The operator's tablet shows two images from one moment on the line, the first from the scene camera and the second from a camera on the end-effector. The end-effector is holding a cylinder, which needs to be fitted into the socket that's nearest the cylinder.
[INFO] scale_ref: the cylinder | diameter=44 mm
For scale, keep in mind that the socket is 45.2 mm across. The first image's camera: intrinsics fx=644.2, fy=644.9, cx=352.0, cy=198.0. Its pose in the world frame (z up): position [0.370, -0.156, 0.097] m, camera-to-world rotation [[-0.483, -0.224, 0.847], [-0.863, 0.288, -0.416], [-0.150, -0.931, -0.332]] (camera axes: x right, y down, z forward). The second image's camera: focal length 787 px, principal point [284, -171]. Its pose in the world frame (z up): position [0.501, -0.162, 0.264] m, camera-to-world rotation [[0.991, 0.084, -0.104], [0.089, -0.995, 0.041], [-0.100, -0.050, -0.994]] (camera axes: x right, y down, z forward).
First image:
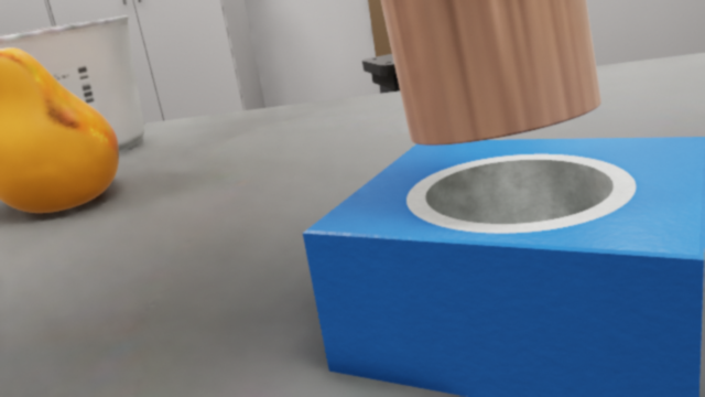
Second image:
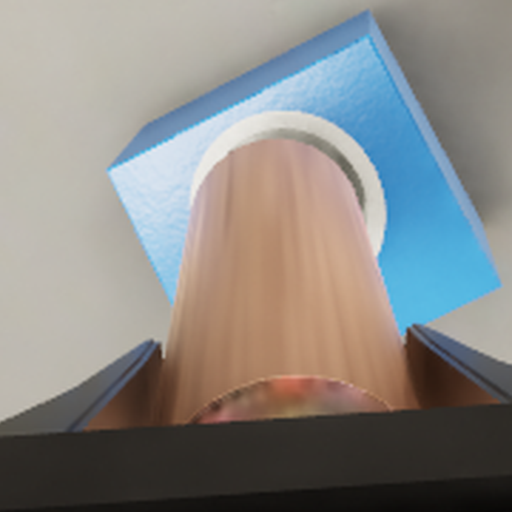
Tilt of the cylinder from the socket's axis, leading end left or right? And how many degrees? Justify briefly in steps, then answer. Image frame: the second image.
Leading end at [275, 225]
50 mm back along its center line: [282, 342]
If it were straight, that would be at [246, 342]
The difference has a component of 35.7 px right
At about 5.24 px/mm, that's 35.7 / 5.24 = 6.8 mm
Its rear end leans asin(6.8 / 50) = 8° that way, so its leading end points left
Answer: left, 8°

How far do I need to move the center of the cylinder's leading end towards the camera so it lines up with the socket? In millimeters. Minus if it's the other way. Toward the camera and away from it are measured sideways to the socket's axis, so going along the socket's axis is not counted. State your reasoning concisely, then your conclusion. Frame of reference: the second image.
The second image: leading end at [275, 225], socket at [286, 210]
The first image: leading end at [502, 121], socket at [515, 188]
Let g be the gap along the axis, d the offset away from the second image's camera, and s the offset to the right in the second image
s ≈ -2.0 mm
In the second image it looks 4.0 mm out along the axis: 0.4 g + 0.92 d + 0.01 s = 4.0
In the first image it looks 16.0 mm out along the axis: 0.94 g + 0.19 d + 0.29 s = 16.0
Solving: g = 18.4 mm, d = -3.6 mm
Answer: -3.6

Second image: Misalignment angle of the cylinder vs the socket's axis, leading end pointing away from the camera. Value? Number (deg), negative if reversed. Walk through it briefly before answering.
Leading end at [275, 225]
50 mm back along its center line: [282, 342]
If it were straight, that would be at [246, 342]
The difference has a component of 8.7 px closer to the camera
At about 5.27 px/mm, that's 8.7 / 5.27 = 1.7 mm
Its rear end leans asin(1.7 / 50) = 2° that way, so its leading end points farther from the camera
Answer: +2
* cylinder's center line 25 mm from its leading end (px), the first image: [483, 13]
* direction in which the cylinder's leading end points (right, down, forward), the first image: [0.23, 0.95, 0.22]
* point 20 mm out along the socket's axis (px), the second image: [278, 244]
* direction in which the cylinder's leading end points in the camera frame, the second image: [-0.04, 0.05, 1.00]
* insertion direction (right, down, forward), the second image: [0.10, 0.05, 0.99]
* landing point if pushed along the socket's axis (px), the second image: [282, 195]
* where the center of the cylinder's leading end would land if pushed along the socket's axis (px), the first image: [508, 193]

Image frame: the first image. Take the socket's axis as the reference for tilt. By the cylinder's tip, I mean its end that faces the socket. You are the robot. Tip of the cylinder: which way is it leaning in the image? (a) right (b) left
a
